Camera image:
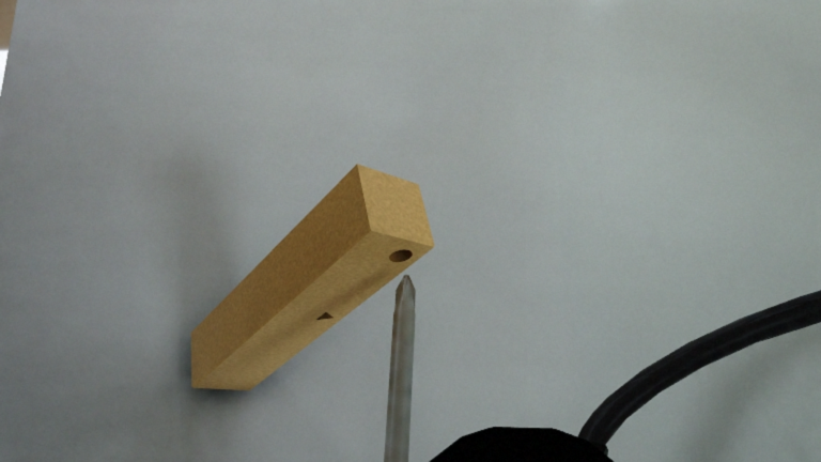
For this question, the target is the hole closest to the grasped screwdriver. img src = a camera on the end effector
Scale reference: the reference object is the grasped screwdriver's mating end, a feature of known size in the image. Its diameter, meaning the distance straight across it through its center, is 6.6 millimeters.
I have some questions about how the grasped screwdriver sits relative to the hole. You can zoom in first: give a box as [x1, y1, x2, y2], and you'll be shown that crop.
[360, 240, 510, 390]
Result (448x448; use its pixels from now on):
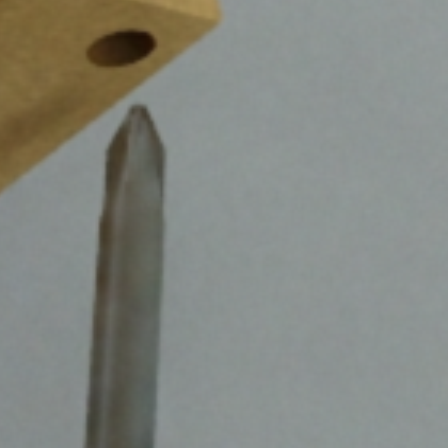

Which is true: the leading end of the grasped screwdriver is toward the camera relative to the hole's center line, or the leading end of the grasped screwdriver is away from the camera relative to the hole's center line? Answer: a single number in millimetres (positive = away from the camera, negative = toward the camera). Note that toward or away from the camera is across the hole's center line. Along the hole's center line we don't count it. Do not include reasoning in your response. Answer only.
2.0

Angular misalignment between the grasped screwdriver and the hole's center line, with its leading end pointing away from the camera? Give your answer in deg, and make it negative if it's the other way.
0

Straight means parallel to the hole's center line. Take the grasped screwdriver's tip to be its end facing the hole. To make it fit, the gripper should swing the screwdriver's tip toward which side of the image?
Left

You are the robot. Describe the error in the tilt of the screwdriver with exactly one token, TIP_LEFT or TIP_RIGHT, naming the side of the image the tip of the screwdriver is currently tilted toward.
TIP_RIGHT
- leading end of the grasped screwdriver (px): [138, 107]
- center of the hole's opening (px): [121, 48]
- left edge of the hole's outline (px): [86, 56]
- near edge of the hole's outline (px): [117, 31]
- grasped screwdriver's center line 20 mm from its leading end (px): [128, 289]
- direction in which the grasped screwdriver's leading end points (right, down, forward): [0.05, -0.86, 0.50]
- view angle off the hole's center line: 61°
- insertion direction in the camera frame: [-0.20, -0.83, 0.52]
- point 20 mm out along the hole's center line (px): [160, 220]
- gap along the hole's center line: 6.2 mm
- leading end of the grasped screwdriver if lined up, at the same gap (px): [132, 99]
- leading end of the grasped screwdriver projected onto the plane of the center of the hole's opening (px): [127, 57]
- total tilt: 15°
